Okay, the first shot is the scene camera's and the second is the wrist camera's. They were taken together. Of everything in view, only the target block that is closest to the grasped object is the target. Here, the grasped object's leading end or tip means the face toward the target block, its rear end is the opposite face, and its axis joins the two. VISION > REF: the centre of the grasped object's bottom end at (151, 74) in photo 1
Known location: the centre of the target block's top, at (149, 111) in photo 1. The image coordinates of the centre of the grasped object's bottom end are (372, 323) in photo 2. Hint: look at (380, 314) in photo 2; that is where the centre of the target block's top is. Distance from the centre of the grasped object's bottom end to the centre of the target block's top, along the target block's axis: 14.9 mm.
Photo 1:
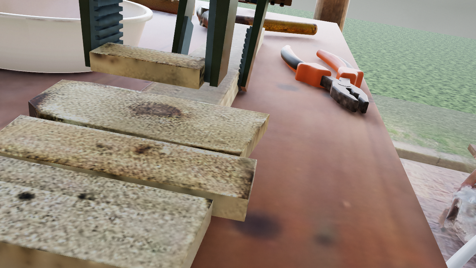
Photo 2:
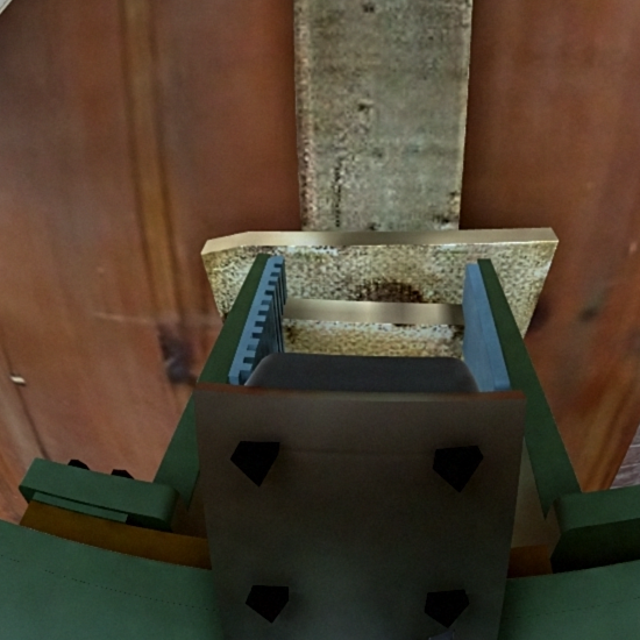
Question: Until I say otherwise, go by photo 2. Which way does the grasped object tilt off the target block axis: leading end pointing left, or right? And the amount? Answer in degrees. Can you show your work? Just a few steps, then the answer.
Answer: Leading end at (372, 323)
10 mm back along its center line: (371, 348)
If it were straight, that would be at (372, 346)
The difference has a component of 0.8 px left
At about 3.81 px/mm, that's 0.8 / 3.81 = 0.2 mm
Its rear end leans asin(0.2 / 10) = 1° that way, so its leading end points right
So: 1 deg right

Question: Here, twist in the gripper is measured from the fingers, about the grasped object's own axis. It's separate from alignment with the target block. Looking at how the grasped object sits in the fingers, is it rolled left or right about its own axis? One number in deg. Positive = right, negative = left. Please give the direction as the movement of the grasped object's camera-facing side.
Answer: 1

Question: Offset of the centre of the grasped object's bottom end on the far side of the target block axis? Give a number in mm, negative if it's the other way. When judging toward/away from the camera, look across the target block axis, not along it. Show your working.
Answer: Photo 2: leading end at (372, 323), target block at (380, 314)
Photo 1: leading end at (151, 74), target block at (149, 111)
Let g be the gap along the axis, d the offset away from photo 2's camera, and s the offset to the right in photo 2
s ≈ -2.4 mm
In photo 2 it looks 2.4 mm out along the axis: 0.6 g + 0.8 d + 0.01 s = 2.4
In photo 1 it looks 17.0 mm out along the axis: 0.93 g - 0.36 d - 0.12 s = 17.0
Solving: g = 14.8 mm, d = -8.1 mm
So: -8.1

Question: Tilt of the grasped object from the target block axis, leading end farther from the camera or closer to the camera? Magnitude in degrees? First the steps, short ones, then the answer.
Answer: Leading end at (372, 323)
10 mm back along its center line: (371, 348)
If it were straight, that would be at (372, 346)
The difference has a component of 2.6 px farther from the camera
At about 2.87 px/mm, that's 2.6 / 2.87 = 0.9 mm
Its rear end leans asin(0.9 / 10) = 5° that way, so its leading end points closer to the camera
So: 5 deg closer
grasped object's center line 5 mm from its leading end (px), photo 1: (151, 63)
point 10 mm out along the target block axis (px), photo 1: (150, 90)
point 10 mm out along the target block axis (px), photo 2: (380, 334)
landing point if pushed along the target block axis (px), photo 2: (372, 293)
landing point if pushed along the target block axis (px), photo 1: (150, 105)

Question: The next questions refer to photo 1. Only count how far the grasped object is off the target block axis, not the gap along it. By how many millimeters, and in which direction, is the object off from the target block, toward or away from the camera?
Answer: 8.4 mm away from the camera

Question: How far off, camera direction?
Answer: 8.4 mm too far from the camera.
